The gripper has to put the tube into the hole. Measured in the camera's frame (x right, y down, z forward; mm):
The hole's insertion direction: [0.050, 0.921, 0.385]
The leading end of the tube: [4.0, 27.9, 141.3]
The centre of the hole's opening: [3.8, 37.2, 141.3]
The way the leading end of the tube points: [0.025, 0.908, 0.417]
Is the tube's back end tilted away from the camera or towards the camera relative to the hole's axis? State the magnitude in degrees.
2° towards

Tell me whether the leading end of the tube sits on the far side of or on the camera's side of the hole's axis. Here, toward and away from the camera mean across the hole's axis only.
far side

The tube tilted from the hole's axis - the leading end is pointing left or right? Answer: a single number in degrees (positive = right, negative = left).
-1

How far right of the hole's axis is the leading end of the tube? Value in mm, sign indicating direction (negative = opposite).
0.7
